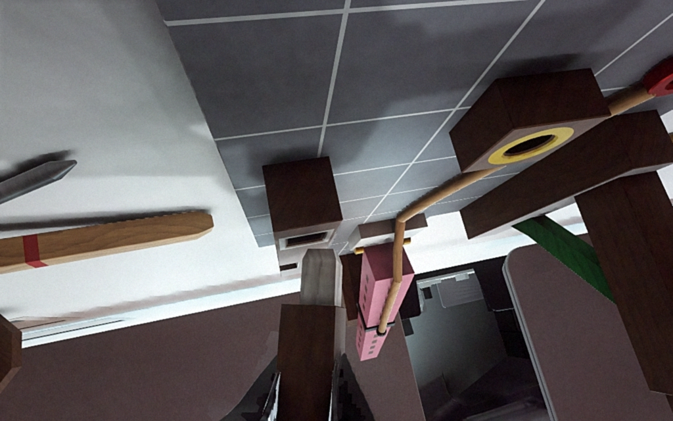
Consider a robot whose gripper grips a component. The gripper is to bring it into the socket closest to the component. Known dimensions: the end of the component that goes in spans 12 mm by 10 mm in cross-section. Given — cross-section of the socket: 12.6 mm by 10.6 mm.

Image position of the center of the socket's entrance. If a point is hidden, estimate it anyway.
[305, 240]
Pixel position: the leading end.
[323, 251]
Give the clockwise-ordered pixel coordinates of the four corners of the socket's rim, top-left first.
[286, 239], [326, 231], [322, 241], [286, 247]
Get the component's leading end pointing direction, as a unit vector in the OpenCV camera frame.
[0.04, -0.96, 0.28]
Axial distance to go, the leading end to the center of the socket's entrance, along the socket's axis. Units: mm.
4.0 mm
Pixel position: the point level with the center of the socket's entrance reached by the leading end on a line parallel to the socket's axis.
[321, 238]
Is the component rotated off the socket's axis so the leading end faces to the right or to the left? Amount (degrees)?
14° right
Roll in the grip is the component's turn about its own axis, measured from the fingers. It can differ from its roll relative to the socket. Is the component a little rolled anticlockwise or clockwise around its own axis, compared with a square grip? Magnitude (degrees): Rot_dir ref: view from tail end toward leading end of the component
8° anticlockwise
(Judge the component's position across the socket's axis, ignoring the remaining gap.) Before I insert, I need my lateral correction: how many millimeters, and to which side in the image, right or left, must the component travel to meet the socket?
4.7 mm, left
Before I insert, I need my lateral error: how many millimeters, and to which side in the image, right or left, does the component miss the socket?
4.7 mm, right
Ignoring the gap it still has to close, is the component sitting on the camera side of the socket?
No
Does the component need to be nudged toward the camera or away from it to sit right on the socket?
Toward it
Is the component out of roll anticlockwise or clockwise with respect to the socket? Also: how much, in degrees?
17° anticlockwise
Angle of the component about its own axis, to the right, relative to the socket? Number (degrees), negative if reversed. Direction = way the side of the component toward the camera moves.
-17
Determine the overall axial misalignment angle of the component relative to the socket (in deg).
14
